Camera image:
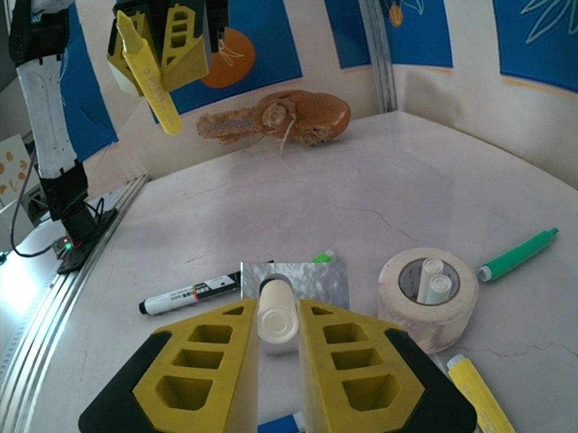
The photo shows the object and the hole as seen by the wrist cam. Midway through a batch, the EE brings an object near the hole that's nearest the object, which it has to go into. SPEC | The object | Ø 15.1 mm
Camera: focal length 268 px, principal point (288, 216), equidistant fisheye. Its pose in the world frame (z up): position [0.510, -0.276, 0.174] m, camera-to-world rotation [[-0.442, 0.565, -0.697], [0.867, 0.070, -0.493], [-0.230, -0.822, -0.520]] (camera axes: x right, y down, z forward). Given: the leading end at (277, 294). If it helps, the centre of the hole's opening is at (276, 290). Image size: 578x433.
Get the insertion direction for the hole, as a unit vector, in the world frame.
[-0.39, -0.58, -0.72]

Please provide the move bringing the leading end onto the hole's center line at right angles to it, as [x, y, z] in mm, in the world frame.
[-1.8, -0.5, 1.4]

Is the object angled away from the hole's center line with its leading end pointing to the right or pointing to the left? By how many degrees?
7 deg right

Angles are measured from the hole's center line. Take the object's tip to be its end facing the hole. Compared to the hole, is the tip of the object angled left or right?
Right.

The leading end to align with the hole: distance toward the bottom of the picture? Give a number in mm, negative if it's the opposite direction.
-2.4

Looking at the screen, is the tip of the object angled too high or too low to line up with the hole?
Too high

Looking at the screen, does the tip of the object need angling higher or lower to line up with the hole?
Lower
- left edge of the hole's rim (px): (258, 289)
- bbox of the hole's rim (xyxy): [259, 273, 293, 307]
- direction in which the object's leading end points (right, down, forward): [-0.04, 0.03, 1.00]
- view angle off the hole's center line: 8 deg

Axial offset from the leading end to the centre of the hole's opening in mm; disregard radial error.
Unclear when looking along the axis: roughly 0 to 13 mm. A look from the side would help.
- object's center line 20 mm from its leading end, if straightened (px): (283, 292)
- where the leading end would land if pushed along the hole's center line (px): (276, 295)
